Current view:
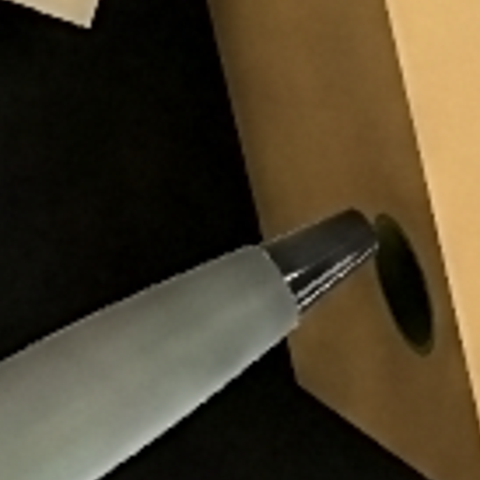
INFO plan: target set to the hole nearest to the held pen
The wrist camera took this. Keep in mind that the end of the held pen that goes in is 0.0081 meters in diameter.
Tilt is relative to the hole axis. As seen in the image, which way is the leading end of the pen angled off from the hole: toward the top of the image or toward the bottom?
top
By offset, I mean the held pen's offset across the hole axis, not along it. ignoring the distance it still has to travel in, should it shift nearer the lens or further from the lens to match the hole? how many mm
further from the lens, 4.1 mm
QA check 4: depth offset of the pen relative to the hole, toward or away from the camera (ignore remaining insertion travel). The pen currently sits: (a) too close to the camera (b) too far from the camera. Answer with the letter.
a
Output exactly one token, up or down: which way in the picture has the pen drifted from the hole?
up
